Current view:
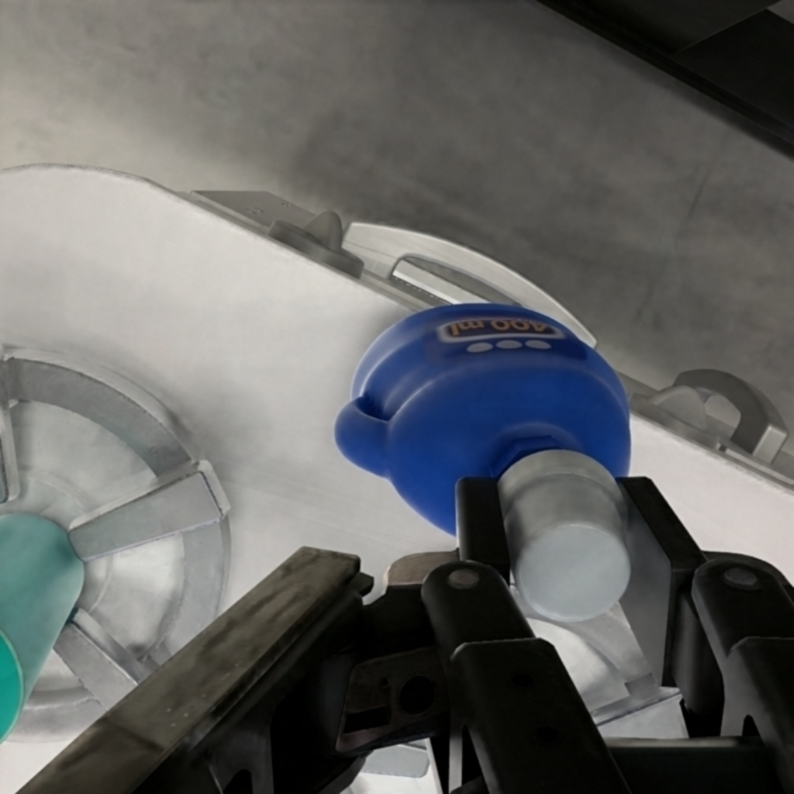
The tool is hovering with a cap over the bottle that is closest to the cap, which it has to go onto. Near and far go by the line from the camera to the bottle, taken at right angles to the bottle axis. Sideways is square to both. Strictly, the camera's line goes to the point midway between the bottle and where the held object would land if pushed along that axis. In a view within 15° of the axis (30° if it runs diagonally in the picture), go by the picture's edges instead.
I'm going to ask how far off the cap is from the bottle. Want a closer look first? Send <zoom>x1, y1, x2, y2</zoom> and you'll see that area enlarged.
<zoom>430, 390, 670, 630</zoom>
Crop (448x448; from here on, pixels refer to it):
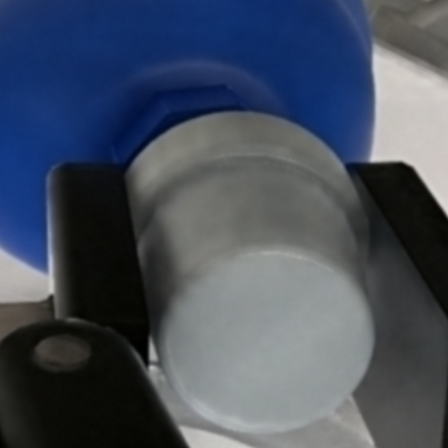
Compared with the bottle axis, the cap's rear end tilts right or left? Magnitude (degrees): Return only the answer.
Left, 7°
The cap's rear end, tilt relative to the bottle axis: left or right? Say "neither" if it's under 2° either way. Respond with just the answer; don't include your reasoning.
Left
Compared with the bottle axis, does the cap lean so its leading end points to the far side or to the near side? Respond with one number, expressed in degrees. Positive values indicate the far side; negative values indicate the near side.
-3
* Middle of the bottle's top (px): (210, 190)
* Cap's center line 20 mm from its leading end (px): (259, 323)
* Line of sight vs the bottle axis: 22°
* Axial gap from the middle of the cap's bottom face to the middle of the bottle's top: 10 mm
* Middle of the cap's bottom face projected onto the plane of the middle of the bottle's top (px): (212, 190)
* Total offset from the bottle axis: 0 mm
